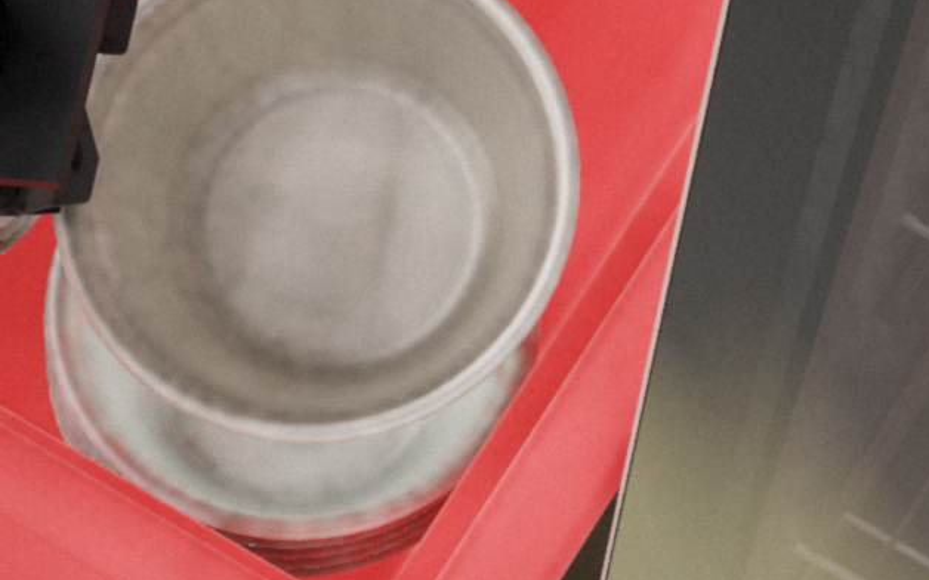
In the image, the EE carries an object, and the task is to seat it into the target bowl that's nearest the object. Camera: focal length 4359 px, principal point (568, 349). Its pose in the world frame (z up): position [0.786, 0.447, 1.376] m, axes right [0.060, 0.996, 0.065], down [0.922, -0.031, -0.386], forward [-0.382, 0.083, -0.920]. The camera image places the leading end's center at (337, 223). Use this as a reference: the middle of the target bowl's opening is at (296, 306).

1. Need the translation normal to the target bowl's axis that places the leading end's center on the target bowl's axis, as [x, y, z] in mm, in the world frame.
[6.8, -11.8, 0.0]
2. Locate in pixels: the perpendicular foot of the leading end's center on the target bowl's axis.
(297, 245)
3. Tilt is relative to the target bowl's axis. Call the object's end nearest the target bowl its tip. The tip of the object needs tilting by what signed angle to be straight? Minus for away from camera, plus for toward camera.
+12°
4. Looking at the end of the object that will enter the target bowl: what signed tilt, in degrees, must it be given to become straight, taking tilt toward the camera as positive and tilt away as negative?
12°
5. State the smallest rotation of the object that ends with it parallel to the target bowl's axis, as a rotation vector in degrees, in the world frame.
[-8, -12, 0]
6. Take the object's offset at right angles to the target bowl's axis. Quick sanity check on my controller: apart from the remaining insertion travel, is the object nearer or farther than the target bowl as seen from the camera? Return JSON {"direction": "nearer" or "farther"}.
{"direction": "farther"}
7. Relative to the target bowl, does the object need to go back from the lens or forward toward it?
Forward toward the lens, 7.6 mm.
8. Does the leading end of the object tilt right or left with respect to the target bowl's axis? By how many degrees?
7° right
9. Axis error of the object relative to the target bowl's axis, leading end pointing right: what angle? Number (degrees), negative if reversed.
7
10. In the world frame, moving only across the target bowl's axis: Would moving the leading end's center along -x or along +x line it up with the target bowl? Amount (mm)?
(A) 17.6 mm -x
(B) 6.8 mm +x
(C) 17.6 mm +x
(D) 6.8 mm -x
B
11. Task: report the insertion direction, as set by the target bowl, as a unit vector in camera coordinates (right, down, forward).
[-0.06, 0.39, 0.92]
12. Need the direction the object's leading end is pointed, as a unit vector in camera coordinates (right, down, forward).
[0.06, 0.19, 0.98]
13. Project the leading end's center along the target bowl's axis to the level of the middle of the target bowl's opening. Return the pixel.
(335, 283)
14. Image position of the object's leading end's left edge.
(186, 222)
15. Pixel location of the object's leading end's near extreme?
(337, 372)
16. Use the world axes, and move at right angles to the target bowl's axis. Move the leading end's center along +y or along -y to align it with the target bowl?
-y
